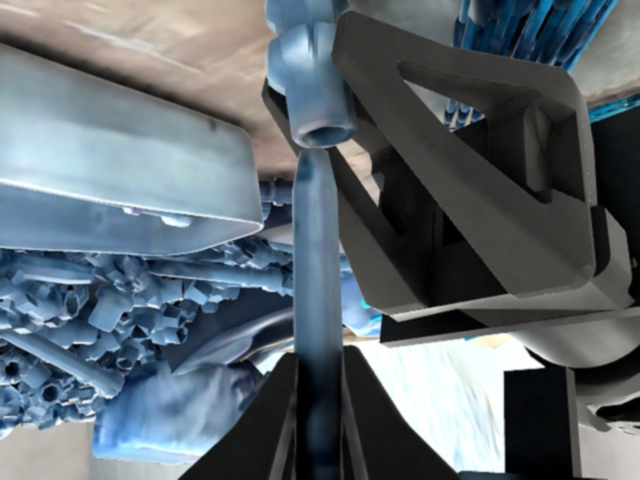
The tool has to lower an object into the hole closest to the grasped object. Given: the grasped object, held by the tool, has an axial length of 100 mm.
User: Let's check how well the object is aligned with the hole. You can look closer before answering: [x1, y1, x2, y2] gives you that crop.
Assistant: [190, 120, 440, 370]
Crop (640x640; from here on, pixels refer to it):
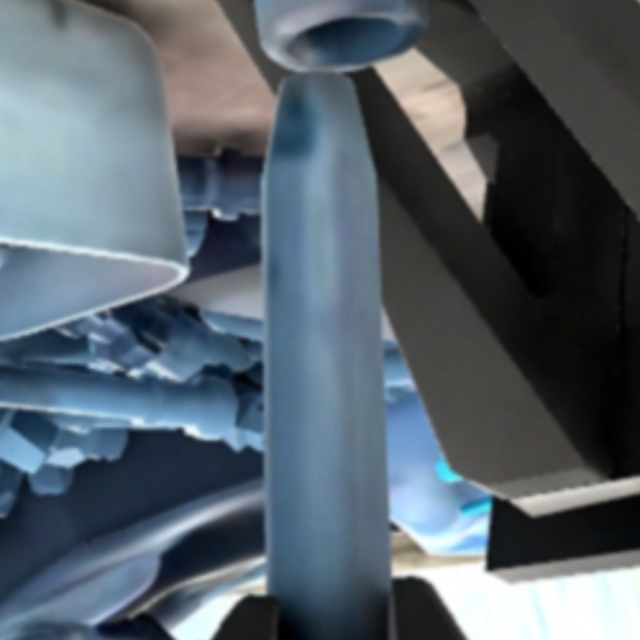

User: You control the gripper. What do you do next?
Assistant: Swing the object's back end 6° right, pivoting on its leading end. Move the object 3 mm right and 4 mm towards the camera. Then guide it straight in.
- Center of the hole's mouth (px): (346, 41)
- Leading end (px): (316, 84)
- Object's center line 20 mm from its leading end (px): (322, 297)
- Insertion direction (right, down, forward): [-0.14, -0.97, 0.20]
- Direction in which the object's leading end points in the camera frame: [-0.03, -0.98, 0.21]
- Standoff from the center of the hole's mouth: 2 mm
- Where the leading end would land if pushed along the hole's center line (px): (312, 61)
